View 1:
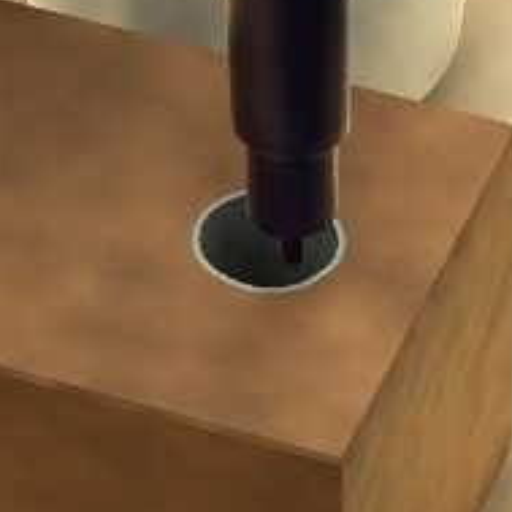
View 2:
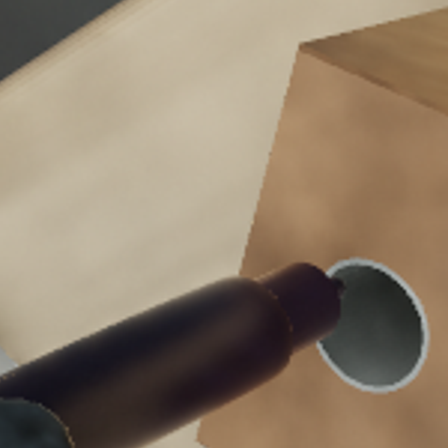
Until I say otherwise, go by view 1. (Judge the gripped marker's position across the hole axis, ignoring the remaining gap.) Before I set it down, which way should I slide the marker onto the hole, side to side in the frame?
Left
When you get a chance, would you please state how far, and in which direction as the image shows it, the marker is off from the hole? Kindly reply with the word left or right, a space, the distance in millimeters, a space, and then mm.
right 3 mm
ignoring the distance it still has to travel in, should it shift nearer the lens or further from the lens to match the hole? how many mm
further from the lens, 5 mm
